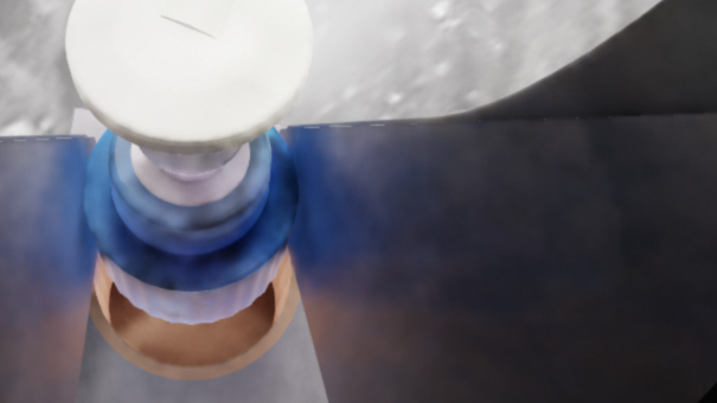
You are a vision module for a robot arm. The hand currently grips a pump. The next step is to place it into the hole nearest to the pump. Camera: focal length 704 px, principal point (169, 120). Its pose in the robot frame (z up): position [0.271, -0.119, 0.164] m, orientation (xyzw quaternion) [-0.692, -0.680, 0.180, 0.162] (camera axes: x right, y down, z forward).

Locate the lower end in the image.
(192, 232)

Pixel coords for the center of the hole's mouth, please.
(192, 263)

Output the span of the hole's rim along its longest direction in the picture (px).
198 px

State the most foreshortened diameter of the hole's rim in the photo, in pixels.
192 px

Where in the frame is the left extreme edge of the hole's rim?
(93, 262)

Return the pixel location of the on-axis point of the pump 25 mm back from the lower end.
(191, 169)

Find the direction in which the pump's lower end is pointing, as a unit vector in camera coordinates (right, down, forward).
[0.03, 0.47, 0.88]

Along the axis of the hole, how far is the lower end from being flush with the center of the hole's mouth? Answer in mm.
8.1 mm

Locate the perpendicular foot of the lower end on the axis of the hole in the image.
(192, 249)

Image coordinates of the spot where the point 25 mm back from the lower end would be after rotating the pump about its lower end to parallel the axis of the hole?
(192, 169)

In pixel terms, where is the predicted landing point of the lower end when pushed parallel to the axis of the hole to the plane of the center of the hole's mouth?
(192, 247)

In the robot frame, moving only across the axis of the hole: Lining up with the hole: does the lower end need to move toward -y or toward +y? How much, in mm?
-y, 0.1 mm

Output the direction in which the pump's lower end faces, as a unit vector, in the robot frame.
[0.00, 0.00, -1.00]

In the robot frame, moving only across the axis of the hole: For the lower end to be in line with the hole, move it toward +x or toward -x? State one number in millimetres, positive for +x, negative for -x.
2.9

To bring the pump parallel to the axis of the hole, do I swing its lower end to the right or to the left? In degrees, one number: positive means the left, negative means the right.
0

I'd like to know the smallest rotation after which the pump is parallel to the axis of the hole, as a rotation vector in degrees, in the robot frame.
[0, 0, 0]

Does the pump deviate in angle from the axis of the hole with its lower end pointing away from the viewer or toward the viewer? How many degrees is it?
0°

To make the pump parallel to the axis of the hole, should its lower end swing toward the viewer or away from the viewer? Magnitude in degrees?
0°

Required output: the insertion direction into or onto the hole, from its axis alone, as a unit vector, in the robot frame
[0.00, 0.00, -1.00]

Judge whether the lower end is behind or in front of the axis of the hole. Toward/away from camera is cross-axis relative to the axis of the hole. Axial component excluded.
Behind

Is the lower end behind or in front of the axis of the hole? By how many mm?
Behind, 2.9 mm

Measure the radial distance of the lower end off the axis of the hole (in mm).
2.9 mm
